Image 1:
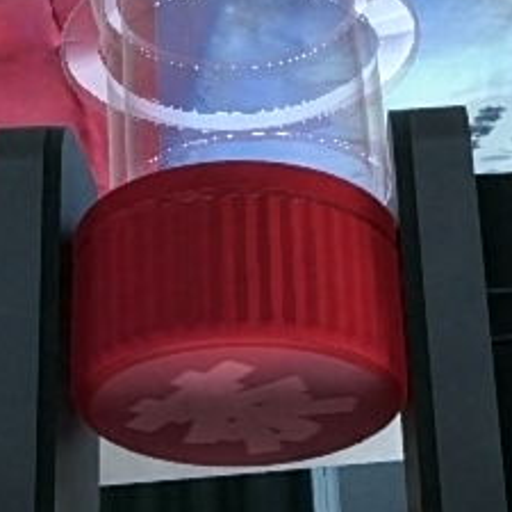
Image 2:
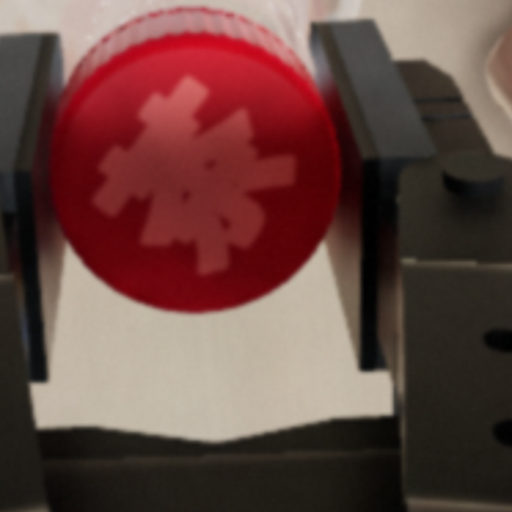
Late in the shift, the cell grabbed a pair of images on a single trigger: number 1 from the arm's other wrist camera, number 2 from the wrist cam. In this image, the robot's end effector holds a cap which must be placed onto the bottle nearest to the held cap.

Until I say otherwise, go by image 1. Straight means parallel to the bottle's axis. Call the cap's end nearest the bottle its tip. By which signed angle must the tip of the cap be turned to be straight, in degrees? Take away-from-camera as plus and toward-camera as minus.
-5.2°
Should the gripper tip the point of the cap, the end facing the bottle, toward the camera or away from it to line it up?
Toward the camera
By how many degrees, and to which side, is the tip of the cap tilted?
2.3° to the right
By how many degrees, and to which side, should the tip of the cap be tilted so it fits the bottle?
2.3° to the left
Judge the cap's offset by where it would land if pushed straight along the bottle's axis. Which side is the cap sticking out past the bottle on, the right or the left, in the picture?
left
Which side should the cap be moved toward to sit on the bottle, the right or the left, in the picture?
right
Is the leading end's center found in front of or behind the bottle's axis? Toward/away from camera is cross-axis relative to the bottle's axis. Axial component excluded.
Behind
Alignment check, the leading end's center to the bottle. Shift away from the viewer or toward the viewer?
Toward
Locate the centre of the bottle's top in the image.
(252, 201)
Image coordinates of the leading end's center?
(237, 246)
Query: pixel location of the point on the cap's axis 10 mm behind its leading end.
(238, 346)
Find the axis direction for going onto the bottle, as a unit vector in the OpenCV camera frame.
[-0.07, -0.92, 0.39]
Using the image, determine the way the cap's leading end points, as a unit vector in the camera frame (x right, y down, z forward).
[-0.03, -0.88, 0.47]
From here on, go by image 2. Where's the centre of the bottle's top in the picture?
(204, 93)
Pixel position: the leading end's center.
(190, 138)
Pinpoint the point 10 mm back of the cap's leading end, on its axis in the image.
(192, 163)
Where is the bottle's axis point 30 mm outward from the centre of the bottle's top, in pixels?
(229, 199)
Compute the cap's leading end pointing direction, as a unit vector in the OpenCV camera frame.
[0.01, -0.19, 0.98]
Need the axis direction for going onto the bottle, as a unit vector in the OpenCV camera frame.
[-0.03, -0.28, 0.96]
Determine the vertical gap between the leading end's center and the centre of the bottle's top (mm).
2.3
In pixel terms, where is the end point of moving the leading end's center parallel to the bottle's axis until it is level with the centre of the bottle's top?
(188, 130)
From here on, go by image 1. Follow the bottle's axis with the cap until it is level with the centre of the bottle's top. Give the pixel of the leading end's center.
(235, 222)
